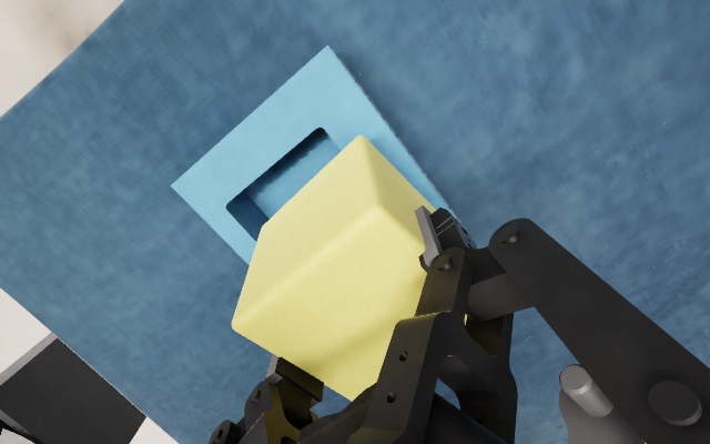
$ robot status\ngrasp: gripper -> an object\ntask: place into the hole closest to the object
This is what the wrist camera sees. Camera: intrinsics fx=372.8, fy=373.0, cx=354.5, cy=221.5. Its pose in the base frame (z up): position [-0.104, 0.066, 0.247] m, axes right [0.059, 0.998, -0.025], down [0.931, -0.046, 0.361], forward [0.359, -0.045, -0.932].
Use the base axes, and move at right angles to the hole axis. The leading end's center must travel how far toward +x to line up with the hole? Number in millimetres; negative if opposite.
0.2
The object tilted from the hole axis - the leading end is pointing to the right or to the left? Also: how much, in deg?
6° left
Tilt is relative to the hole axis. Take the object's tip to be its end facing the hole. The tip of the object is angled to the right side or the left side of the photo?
It is angled to the left side.
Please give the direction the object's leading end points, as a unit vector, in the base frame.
[-0.18, -0.06, -0.98]
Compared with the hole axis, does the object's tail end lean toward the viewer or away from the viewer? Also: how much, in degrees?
9° away
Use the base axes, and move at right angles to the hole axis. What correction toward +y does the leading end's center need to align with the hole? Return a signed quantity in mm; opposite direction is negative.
-25.8
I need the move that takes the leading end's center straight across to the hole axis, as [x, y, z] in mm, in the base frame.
[0.2, -25.8, 0.0]
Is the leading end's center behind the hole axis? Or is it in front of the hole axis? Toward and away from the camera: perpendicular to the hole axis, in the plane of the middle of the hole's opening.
in front
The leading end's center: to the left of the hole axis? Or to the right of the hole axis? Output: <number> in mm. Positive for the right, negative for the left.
24.7
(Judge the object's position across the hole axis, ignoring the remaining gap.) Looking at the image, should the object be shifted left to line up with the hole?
Yes
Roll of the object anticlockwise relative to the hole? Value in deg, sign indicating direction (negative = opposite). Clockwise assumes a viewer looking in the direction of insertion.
5
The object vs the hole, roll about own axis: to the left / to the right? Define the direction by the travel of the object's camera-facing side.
left
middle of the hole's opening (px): (312, 216)
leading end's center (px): (357, 226)
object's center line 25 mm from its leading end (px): (360, 255)
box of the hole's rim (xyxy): [222, 125, 402, 294]
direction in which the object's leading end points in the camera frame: [-0.05, -0.52, 0.85]
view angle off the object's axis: 32°
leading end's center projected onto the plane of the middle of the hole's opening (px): (358, 214)
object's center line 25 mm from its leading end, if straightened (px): (356, 247)
